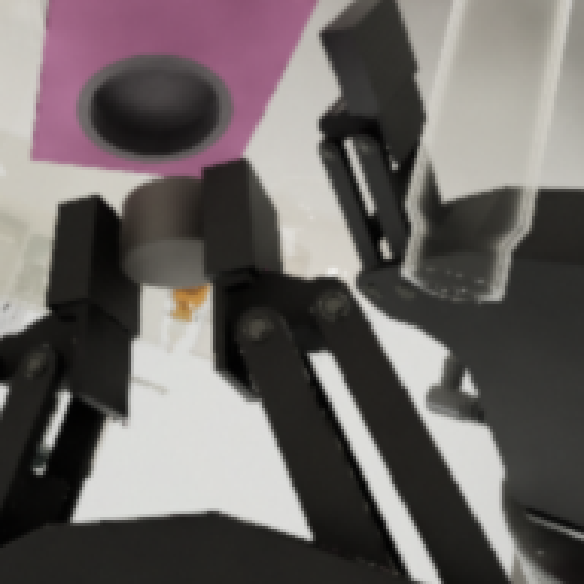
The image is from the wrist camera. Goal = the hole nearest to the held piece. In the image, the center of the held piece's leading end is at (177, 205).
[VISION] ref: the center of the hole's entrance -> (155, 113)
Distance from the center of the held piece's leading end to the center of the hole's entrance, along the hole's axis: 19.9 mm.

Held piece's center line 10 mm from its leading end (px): (178, 254)
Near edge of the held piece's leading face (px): (177, 173)
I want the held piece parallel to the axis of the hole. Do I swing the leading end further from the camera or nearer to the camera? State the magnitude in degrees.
Further, 4°
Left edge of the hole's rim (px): (89, 115)
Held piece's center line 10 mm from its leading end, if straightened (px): (179, 252)
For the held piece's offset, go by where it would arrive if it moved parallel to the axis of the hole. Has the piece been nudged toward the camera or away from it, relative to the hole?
Away from it
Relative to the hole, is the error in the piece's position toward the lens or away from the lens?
Away from the lens
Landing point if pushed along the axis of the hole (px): (174, 125)
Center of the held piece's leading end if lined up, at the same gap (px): (156, 195)
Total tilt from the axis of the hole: 5°
